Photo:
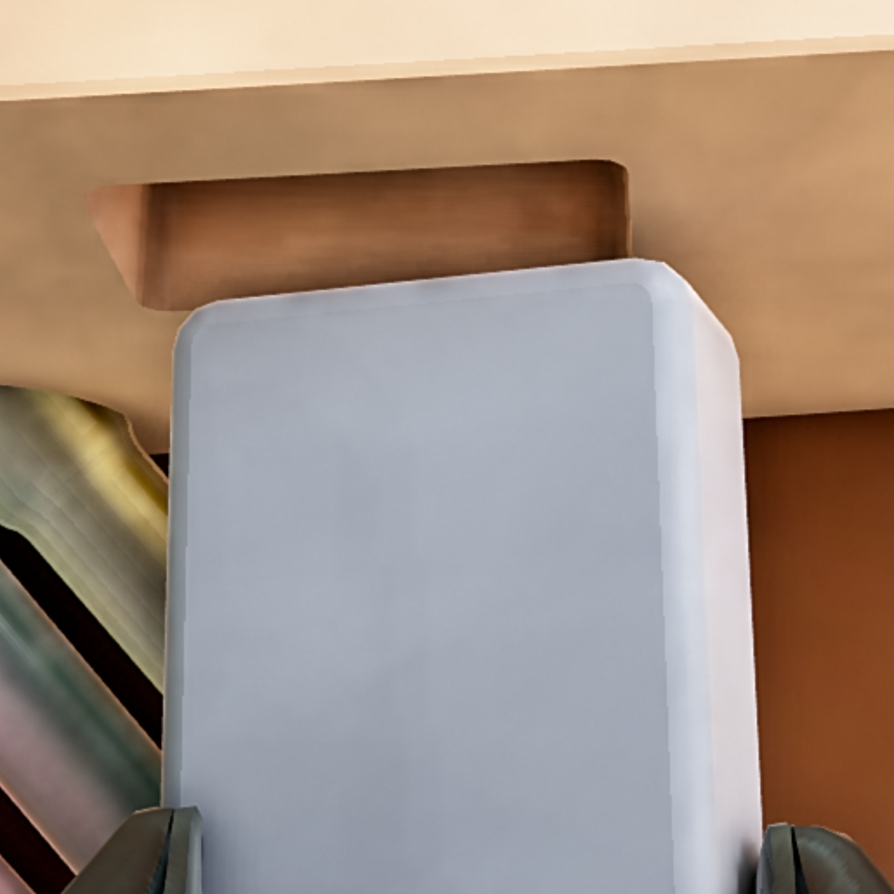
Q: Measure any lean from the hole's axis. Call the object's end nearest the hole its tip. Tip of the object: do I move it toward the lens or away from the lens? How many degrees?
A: Away from the lens, 9°
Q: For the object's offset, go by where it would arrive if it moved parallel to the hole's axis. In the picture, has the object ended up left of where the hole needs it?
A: No
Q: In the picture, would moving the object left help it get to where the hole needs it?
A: Yes
